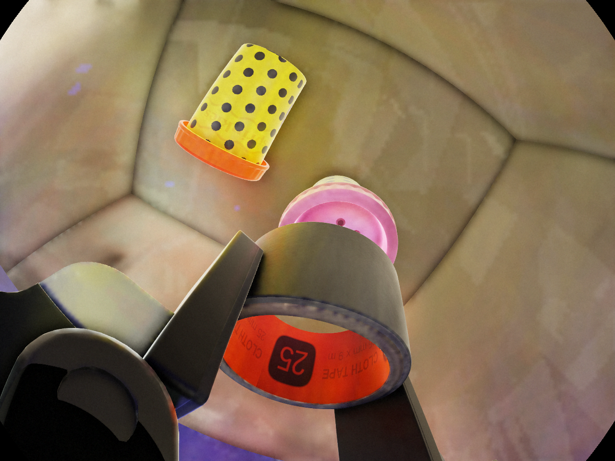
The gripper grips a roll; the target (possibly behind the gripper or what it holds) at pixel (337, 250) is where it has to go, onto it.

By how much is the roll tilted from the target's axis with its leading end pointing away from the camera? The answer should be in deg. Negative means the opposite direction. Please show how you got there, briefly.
Leading end at (317, 292)
20 mm back along its center line: (305, 349)
If it were straight, that would be at (310, 346)
The difference has a component of 3.5 px further from the camera
At about 2.63 px/mm, that's 3.5 / 2.63 = 1.3 mm
Its tail end leans asin(1.3 / 20) = 4° that way, so its leading end points nearer to the camera
Answer: -4

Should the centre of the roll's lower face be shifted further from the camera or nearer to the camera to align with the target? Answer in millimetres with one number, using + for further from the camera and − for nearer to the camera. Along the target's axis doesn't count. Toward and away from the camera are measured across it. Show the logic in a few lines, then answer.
Leading end at (317, 292), target at (337, 250)
Gap along the axis ≈ 30.8 mm
Pushed straight on, it lands at (323, 243)
Its miss has a component of 6.6 px nearer to the camera
Scale that way ≈ 2.23 px/mm
Offset = 6.6 / 2.23 = 3.0 mm
Answer: 3.0

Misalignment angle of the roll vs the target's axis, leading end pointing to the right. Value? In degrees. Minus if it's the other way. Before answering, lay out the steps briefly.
Leading end at (317, 292)
20 mm back along its center line: (305, 349)
If it were straight, that would be at (310, 346)
The difference has a component of 5.2 px to the left
At about 4.42 px/mm, that's 5.2 / 4.42 = 1.2 mm
Its tail end leans asin(1.2 / 20) = 3° that way, so its leading end points to the right
Answer: 3
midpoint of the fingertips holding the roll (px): (302, 327)
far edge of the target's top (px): (333, 298)
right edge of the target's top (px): (397, 253)
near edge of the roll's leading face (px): (319, 220)
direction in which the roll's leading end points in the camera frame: [0.17, -0.47, 0.87]
